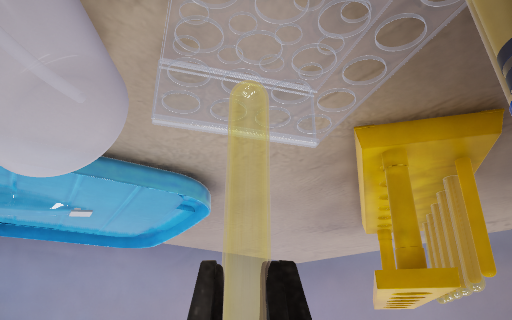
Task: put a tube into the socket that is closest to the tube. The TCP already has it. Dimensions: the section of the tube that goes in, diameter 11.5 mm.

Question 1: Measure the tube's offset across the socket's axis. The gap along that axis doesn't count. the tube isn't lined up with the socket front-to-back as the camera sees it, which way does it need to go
forward, toward the camera

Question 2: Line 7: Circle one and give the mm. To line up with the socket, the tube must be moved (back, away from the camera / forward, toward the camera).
Forward, toward the camera, 2.0 mm

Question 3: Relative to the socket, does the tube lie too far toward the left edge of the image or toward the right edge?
It lies too far toward the left edge.

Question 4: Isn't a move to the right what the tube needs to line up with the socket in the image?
Yes

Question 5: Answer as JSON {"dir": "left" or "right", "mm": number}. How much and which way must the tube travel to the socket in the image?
{"dir": "right", "mm": 2.9}
